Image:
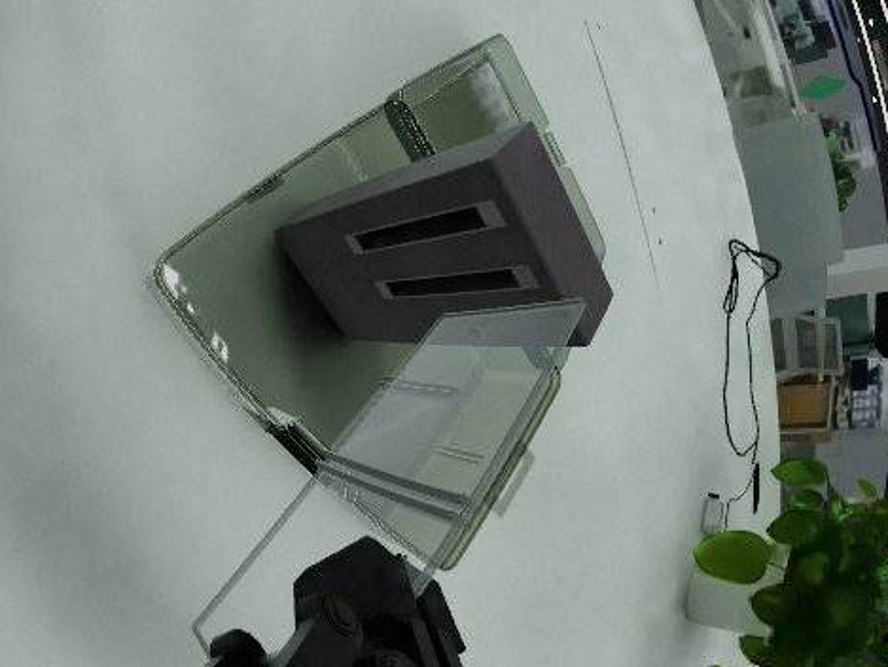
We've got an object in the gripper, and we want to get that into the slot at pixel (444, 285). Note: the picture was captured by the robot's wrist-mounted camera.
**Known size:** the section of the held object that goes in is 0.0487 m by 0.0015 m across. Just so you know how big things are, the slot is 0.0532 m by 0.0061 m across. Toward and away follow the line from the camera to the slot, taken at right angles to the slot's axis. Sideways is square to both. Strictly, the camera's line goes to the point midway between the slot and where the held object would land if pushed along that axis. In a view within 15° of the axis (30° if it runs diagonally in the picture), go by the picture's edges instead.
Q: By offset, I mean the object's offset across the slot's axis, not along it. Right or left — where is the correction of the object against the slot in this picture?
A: Left
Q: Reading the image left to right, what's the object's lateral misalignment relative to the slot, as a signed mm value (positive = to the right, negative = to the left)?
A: +17 mm
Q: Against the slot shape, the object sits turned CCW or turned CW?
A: CCW
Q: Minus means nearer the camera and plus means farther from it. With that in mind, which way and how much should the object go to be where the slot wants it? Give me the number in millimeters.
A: +16 mm
